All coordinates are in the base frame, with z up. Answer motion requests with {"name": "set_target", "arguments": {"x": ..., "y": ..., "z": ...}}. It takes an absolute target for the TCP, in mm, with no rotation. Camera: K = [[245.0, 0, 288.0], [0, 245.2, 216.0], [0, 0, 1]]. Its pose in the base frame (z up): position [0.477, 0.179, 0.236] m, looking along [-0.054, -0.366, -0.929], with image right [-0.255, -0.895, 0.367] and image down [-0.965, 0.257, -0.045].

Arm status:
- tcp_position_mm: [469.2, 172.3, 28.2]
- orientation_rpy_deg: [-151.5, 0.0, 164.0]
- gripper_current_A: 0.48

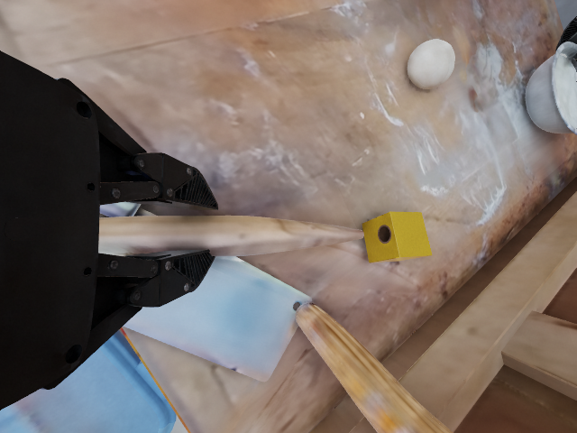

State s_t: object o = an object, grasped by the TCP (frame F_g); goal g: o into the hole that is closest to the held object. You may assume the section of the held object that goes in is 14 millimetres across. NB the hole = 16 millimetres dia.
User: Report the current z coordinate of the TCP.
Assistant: 28.2 mm
